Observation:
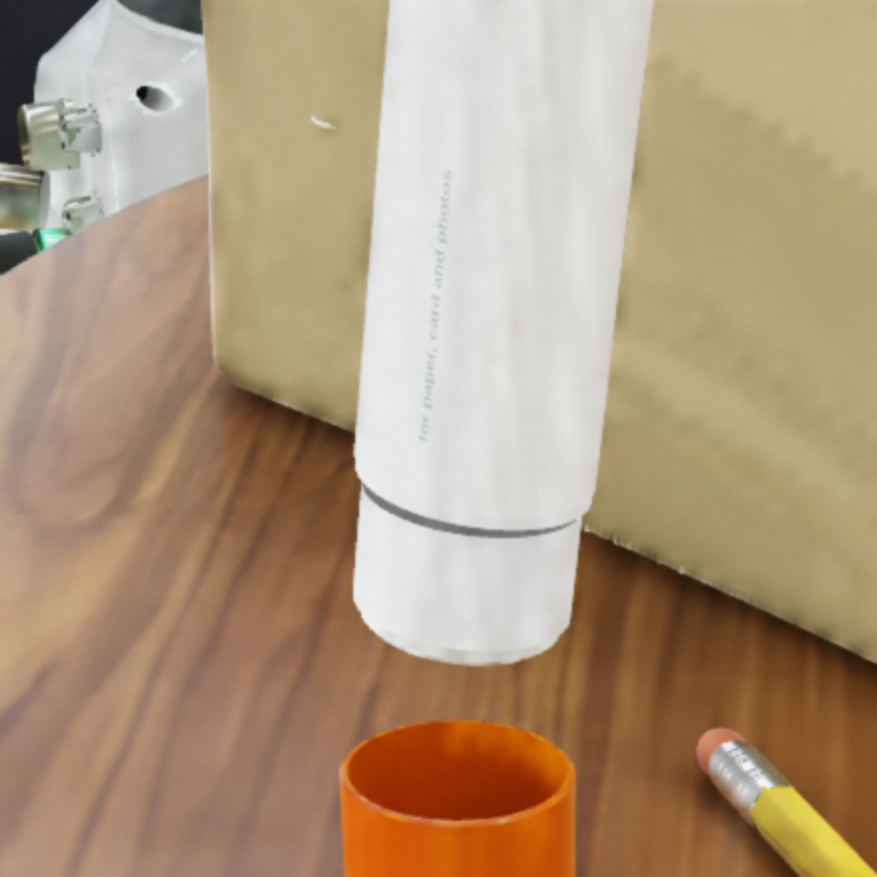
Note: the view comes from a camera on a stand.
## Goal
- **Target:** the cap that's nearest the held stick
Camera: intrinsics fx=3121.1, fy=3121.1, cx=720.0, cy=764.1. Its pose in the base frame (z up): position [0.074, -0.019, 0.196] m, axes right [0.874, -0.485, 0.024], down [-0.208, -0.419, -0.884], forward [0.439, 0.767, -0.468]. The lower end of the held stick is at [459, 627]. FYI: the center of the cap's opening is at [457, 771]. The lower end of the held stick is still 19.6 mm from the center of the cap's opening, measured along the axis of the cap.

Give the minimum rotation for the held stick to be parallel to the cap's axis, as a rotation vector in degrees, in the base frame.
[-2, -6, 0]

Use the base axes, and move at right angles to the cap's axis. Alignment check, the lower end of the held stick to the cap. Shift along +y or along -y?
+y

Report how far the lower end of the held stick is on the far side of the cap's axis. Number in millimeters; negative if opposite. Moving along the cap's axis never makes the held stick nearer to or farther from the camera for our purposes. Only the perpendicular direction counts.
-2

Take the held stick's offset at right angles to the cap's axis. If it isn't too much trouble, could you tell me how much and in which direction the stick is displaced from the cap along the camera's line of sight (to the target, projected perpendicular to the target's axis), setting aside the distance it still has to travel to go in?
2 mm toward the camera

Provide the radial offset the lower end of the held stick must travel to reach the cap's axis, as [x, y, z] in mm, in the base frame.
[0.3, 2.0, 0.0]

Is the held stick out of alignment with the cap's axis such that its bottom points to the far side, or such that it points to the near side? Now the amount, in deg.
Near side, 1°

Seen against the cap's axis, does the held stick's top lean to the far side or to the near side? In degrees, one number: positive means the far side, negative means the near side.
1

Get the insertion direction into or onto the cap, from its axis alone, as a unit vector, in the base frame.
[0.00, 0.00, -1.00]

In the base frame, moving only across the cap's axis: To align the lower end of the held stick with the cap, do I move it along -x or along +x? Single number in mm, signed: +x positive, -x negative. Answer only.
0

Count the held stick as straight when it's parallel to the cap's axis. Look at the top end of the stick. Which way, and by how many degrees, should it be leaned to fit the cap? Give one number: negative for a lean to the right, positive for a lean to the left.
+7°

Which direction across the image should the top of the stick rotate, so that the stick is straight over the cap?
Left
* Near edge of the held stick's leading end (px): [460, 670]
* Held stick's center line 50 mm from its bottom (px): [507, 202]
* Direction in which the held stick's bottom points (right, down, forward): [-0.14, 0.89, 0.44]
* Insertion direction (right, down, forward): [-0.02, 0.88, 0.47]
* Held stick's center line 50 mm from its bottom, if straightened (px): [452, 201]
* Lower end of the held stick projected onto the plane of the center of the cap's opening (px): [462, 779]
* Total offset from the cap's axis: 2 mm
